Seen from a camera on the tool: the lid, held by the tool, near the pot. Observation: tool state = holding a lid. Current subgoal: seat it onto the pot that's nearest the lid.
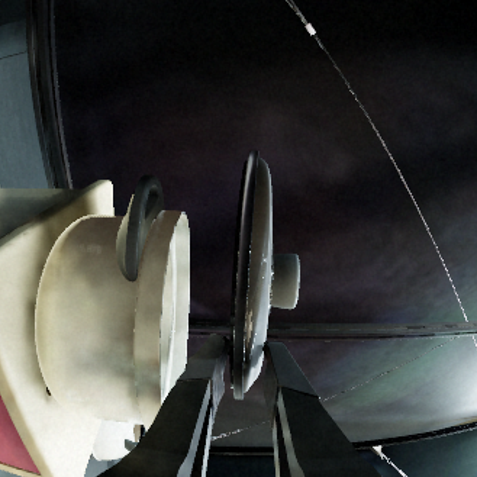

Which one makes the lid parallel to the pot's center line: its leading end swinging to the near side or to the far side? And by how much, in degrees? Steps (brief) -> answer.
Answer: If it were straight, the lid would be seen about 93° from end-on
It's seen about 88° from end-on
Its tail end leans 93 - 88 = 5° to the near side, so its leading end points to the far side
Final answer: Near side, 5°
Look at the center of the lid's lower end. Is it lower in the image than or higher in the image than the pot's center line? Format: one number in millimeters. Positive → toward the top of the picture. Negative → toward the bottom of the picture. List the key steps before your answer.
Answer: Leading end at (239, 274), pot at (179, 323)
Gap along the axis ≈ 29.6 mm
Pushed straight on, it lands at (179, 270)
Its miss has a component of 53.4 px toward the top of the picture
Scale that way ≈ 1.98 px/mm
Offset = 53.4 / 1.98 = 27.0 mm
Final answer: 27.0
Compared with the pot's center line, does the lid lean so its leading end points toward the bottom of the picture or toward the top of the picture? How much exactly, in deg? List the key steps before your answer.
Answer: Leading end at (239, 274)
20 mm back along its center line: (279, 276)
If it were straight, that would be at (279, 276)
The difference has a component of 0.5 px toward the bottom of the picture
At about 2.0 px/mm, that's 0.5 / 2.0 = 0.2 mm
Its tail end leans asin(0.2 / 20) = 1° that way, so its leading end points toward the top of the picture
Final answer: Up, 1°
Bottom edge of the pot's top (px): (176, 429)
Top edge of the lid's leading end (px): (246, 168)
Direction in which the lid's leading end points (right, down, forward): [-1.00, -0.06, -0.04]
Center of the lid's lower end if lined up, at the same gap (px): (235, 327)
